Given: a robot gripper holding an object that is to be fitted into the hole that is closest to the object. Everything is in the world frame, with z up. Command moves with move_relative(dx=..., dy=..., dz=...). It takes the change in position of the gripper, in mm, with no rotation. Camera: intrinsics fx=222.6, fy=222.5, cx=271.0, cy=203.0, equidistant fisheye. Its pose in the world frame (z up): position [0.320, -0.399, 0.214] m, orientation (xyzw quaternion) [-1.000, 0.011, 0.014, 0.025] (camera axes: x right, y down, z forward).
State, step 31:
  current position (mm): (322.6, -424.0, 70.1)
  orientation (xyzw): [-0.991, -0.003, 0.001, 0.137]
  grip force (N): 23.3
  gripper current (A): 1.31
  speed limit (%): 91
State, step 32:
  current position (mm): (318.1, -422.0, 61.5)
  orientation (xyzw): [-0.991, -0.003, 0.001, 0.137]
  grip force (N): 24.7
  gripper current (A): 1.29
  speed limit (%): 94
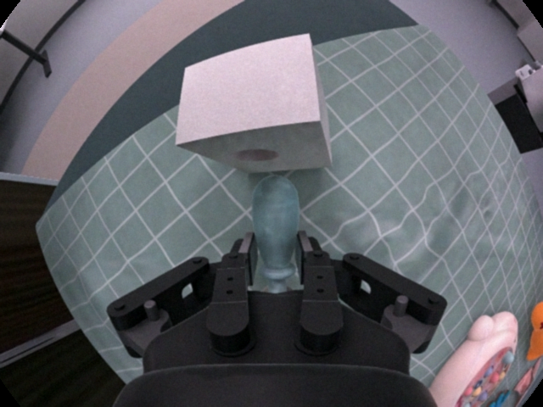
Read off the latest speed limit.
94%
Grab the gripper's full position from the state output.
(318.1, -422.0, 61.5)
